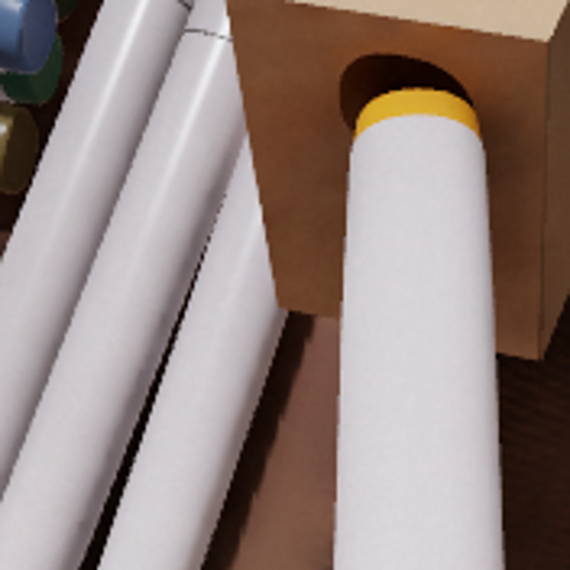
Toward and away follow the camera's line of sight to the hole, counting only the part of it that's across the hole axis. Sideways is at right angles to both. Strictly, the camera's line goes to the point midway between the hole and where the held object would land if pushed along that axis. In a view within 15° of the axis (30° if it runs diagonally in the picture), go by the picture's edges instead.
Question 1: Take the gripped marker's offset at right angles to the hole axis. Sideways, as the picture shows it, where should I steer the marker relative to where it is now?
Further left

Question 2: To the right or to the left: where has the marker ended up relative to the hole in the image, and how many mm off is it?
To the right, 2 mm

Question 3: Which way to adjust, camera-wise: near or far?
Far.

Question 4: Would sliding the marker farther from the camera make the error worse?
No

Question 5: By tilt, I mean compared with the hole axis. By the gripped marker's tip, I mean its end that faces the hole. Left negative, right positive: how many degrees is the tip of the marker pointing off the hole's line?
-17°

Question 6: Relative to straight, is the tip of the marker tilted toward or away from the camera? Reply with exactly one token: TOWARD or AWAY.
AWAY

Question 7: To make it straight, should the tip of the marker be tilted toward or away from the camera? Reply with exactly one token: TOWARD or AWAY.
TOWARD

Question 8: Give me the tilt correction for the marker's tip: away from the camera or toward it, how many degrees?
Toward the camera, 8°
